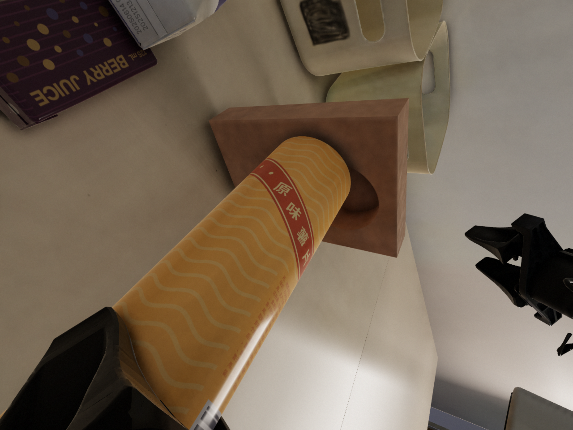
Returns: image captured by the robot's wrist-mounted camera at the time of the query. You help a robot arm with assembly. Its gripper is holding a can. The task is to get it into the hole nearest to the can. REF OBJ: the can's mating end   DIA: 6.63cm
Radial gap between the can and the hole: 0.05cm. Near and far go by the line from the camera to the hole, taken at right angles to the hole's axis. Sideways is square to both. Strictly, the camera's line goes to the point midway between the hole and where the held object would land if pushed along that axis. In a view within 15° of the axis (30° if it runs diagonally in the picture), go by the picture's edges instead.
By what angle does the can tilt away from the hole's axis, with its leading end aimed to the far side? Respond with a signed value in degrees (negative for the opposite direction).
1

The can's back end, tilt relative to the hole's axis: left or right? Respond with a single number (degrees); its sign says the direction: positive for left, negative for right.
-1

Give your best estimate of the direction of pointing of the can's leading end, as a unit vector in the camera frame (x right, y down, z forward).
[0.46, -0.62, 0.64]

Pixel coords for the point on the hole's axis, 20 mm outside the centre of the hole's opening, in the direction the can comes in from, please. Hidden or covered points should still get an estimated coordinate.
(328, 213)

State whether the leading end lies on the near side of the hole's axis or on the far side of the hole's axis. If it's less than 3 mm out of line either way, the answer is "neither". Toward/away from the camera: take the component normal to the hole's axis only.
Near side

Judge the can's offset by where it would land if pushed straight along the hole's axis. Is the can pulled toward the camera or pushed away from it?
pulled

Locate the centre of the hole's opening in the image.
(337, 198)

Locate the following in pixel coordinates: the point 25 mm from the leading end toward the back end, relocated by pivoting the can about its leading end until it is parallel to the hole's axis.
(294, 193)

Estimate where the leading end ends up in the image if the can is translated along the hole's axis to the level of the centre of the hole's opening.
(314, 170)

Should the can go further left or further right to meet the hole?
right

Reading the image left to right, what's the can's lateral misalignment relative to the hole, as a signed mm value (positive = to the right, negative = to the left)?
-29 mm

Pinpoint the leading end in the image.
(309, 175)

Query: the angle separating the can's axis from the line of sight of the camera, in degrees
42

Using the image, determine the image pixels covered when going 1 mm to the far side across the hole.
0.9
